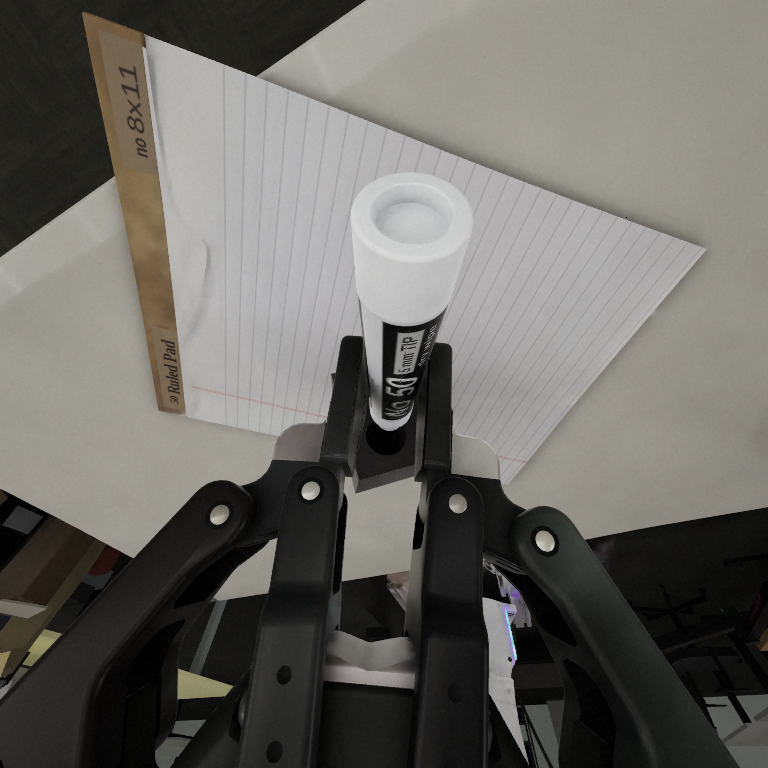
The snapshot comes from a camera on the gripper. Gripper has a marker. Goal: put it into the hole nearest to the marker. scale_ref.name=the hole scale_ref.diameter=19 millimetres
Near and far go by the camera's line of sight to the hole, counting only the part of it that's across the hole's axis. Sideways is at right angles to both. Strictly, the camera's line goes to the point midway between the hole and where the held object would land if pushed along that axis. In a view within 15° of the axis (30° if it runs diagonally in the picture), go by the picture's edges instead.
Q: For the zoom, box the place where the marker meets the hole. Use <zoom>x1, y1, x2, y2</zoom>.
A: <zoom>310, 300, 490, 480</zoom>
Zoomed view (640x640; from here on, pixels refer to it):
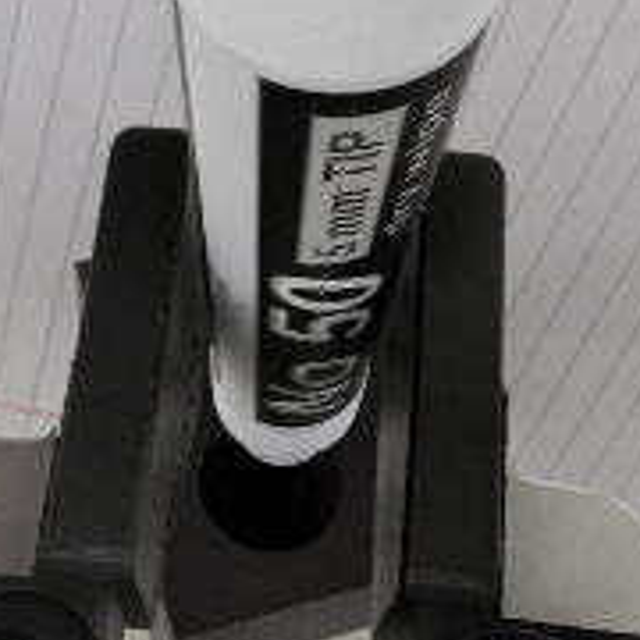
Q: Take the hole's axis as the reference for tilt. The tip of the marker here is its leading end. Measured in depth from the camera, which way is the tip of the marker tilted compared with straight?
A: Away from the camera
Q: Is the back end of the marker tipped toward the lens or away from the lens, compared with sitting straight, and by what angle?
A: Toward the lens, 6°
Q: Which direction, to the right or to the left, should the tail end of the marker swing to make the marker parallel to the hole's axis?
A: right
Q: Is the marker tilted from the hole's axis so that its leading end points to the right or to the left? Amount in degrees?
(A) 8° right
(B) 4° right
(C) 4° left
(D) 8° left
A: B
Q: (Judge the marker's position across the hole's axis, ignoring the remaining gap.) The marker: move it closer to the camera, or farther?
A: Closer
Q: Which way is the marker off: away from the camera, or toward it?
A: away
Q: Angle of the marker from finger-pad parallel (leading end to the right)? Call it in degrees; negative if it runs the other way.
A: 0
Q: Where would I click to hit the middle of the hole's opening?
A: (271, 479)
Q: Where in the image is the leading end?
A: (283, 418)
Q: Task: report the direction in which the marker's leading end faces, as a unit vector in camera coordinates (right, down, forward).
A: [-0.02, 0.38, 0.92]
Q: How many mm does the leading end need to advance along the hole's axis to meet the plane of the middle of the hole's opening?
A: 9.8 mm
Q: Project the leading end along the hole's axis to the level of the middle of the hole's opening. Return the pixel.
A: (273, 444)
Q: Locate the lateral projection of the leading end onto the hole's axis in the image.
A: (281, 454)
